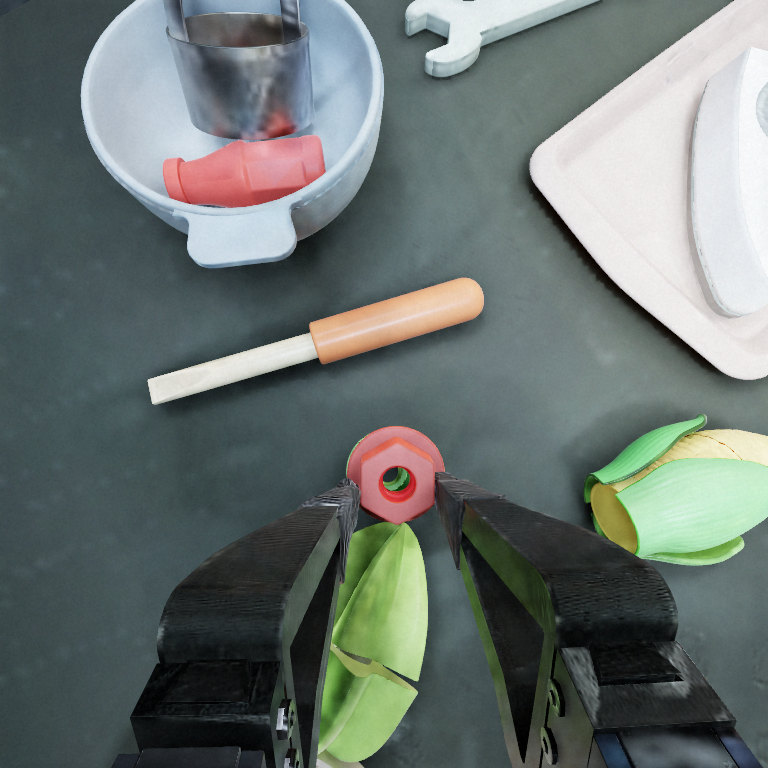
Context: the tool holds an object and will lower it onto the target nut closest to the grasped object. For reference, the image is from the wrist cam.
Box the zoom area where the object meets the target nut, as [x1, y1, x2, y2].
[310, 410, 460, 560]
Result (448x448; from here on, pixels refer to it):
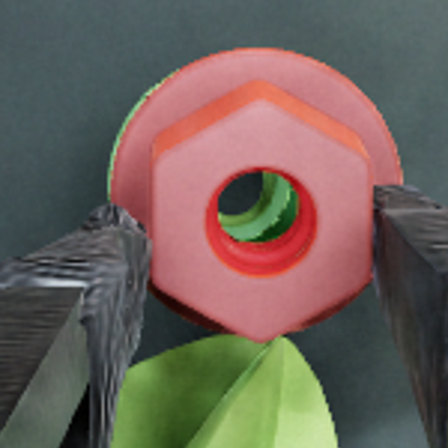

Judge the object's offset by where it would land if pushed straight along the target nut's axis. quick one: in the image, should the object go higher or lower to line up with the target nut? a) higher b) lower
a

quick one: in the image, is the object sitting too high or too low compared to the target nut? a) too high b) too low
b

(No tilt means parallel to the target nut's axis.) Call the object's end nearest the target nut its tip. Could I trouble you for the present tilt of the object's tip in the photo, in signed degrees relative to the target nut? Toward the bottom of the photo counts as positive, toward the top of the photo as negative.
-16°

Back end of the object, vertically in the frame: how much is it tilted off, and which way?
16°, down
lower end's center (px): [256, 190]
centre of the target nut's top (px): [231, 181]
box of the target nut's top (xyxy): [107, 56, 356, 310]
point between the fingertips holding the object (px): [258, 221]
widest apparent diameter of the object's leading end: 290 px
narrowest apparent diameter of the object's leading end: 283 px
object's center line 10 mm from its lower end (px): [260, 214]
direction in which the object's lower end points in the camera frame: [-0.02, -0.06, 1.00]

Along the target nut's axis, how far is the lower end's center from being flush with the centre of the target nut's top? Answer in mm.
Can't tell exactly from nearly end-on: roughly 16 to 36 mm. A side view would help.
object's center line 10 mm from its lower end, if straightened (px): [257, 189]
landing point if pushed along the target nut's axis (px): [253, 192]
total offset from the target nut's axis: 3 mm
